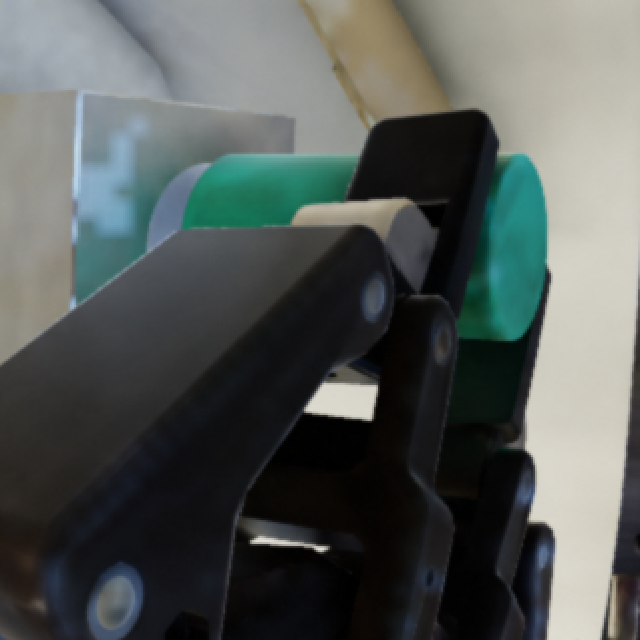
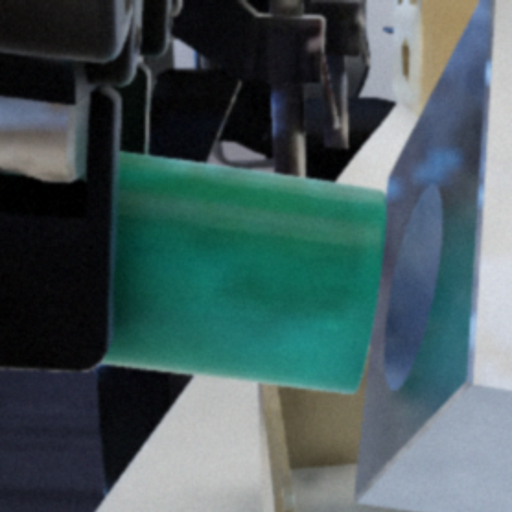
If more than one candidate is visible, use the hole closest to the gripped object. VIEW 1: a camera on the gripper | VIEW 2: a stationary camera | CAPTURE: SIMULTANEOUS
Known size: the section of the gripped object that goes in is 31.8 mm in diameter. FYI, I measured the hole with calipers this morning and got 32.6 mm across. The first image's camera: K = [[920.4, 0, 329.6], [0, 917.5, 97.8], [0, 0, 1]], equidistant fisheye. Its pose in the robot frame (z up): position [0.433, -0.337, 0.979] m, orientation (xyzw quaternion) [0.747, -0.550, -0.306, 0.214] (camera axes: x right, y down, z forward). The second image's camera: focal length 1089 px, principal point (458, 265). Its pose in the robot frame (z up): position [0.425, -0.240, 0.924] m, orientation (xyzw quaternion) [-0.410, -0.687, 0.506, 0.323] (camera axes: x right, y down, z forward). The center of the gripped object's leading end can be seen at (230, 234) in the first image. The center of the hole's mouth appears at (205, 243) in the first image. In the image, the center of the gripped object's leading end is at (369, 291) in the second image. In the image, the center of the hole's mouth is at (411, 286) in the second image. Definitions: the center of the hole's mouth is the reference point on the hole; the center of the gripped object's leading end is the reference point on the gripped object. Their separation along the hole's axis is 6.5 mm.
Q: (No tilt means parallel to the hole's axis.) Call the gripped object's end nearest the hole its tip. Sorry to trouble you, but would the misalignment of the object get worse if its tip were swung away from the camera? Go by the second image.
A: No
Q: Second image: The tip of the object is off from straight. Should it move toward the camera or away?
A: away
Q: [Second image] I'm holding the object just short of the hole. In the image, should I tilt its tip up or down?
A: Down
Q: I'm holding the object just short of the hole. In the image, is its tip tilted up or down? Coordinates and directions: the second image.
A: Up
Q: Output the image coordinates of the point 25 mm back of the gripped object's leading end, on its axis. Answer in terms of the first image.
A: (341, 241)
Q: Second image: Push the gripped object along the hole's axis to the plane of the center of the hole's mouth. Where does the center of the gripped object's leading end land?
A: (410, 299)
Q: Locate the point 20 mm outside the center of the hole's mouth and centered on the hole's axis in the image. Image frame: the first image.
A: (283, 250)
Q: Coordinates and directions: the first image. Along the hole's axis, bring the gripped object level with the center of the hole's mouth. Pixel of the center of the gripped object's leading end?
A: (206, 232)
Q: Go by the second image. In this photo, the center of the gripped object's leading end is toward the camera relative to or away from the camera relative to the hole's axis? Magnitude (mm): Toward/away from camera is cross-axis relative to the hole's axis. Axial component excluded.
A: 1 mm toward
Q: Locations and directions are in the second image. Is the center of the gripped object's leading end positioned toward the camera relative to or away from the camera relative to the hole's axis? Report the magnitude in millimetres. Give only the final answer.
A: 1 mm toward
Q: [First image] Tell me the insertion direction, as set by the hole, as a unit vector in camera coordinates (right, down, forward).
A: [-0.81, 0.03, 0.59]
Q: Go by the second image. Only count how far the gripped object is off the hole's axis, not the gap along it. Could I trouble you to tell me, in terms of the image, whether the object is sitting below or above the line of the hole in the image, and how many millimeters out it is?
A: Below, 2 mm
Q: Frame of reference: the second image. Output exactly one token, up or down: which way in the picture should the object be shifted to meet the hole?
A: up
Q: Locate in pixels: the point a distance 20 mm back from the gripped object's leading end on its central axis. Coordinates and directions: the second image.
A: (239, 273)
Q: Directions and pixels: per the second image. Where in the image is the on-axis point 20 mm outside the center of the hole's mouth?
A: (285, 262)
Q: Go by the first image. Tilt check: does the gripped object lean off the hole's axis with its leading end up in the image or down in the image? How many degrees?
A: 1° down
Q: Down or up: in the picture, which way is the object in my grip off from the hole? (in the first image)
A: up
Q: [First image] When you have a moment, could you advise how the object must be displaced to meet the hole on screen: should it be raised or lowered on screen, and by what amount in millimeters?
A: Lowered, 2 mm
